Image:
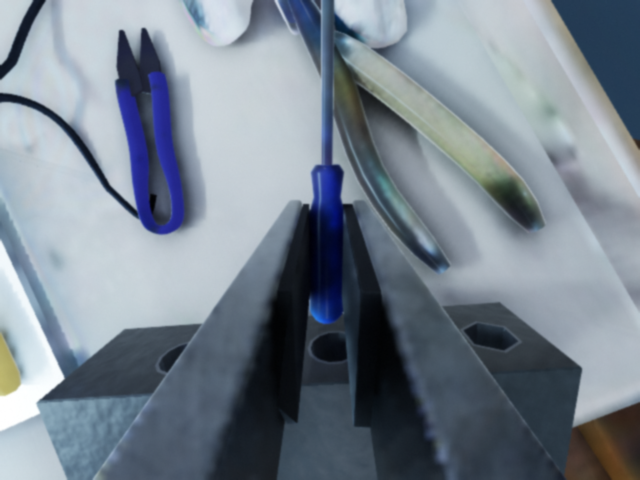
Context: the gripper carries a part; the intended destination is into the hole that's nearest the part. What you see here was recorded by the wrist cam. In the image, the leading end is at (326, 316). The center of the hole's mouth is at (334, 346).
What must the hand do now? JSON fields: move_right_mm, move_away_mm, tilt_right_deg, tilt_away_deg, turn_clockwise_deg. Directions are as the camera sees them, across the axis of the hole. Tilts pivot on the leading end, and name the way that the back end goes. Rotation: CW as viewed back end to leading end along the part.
{"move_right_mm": 1.8, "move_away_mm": 0.5, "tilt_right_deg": -5, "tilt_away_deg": 5, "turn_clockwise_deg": 0}
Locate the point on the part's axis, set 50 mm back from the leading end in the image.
(327, 164)
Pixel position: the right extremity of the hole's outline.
(358, 344)
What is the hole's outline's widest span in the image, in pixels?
48 px
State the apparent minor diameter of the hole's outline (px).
29 px
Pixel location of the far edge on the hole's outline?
(333, 332)
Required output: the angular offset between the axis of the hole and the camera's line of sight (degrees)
55°
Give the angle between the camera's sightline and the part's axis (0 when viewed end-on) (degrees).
56°
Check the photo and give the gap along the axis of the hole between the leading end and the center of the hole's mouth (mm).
11.9 mm
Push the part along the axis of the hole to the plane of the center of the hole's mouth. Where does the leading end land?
(329, 347)
